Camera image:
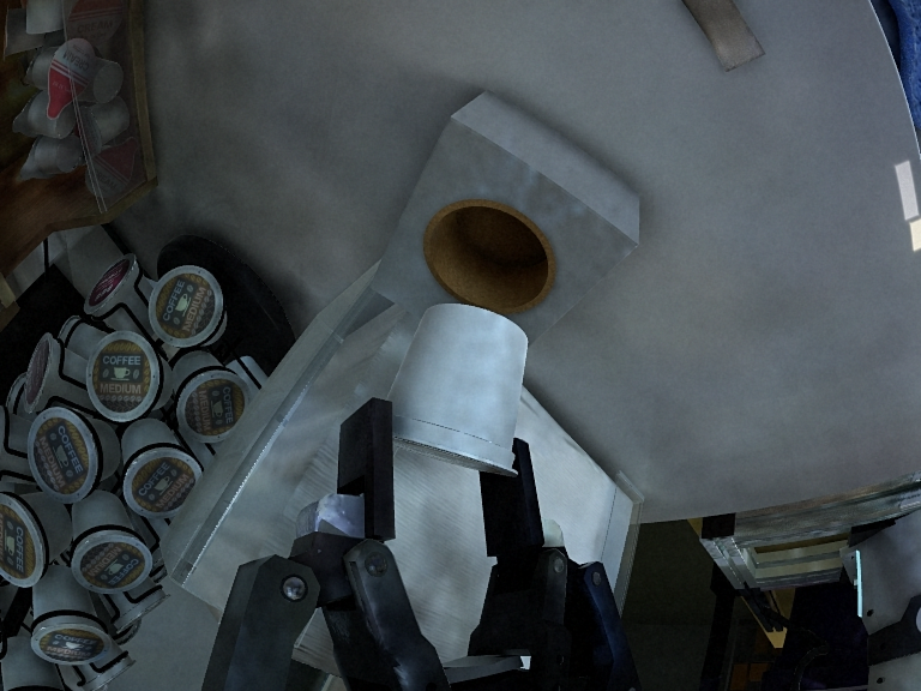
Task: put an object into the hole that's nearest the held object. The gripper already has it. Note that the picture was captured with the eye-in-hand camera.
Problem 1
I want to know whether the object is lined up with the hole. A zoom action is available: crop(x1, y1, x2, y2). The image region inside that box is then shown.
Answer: crop(340, 160, 710, 530)
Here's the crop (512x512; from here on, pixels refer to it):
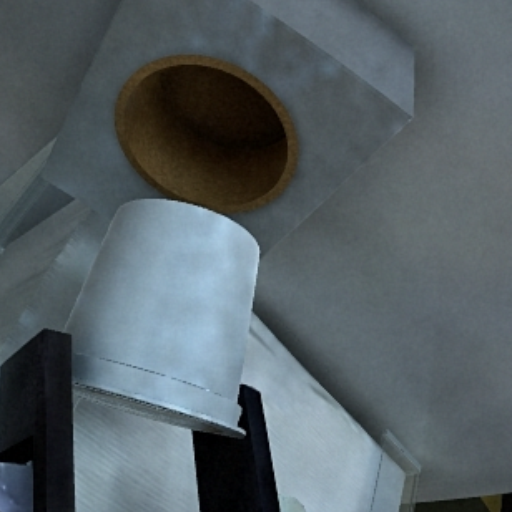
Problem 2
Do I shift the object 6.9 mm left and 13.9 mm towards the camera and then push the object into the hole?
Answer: No. Tilt the object's rear end 9° left and 20° towards the camera, pivoting on its leading end. Then make that move, and guide it straight in.
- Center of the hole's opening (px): x=203, y=140
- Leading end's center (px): x=187, y=233
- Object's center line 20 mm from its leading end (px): x=165, y=308
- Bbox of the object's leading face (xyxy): [116, 196, 260, 263]
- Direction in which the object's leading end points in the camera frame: [0.27, -0.91, 0.32]
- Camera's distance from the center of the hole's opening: 14.9 cm
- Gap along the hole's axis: 17.9 mm
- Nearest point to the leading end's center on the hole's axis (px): x=179, y=184
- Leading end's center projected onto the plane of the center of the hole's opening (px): x=209, y=188
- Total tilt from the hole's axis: 22°
